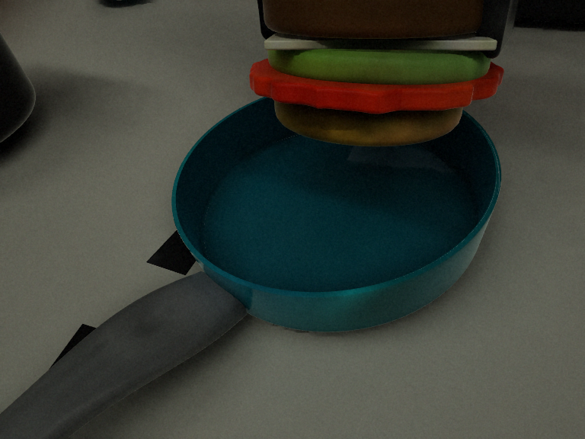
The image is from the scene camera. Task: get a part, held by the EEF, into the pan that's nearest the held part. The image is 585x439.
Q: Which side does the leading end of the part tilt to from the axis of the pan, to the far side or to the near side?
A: Near side

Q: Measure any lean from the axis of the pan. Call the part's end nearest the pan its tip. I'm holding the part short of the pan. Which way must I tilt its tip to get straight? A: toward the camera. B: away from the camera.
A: B

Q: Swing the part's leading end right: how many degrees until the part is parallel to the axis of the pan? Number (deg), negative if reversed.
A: 7

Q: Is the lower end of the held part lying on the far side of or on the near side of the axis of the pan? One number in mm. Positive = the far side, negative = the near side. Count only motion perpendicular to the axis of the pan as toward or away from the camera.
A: 6.7

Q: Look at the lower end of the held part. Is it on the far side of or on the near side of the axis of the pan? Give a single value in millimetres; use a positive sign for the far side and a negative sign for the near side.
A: 6.7

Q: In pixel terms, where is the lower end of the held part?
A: x=364, y=119

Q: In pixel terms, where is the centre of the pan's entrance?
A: x=326, y=161

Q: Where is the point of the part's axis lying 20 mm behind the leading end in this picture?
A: x=368, y=58

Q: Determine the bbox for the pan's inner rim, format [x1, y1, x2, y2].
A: [176, 81, 495, 290]

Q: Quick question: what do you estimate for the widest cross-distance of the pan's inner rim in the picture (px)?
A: 322

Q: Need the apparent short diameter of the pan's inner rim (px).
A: 205

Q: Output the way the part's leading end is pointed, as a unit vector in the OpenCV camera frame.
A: [0.01, 0.87, 0.50]

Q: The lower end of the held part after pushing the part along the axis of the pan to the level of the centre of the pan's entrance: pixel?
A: x=365, y=146

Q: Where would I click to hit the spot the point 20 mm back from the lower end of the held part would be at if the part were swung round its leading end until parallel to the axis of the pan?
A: x=361, y=65
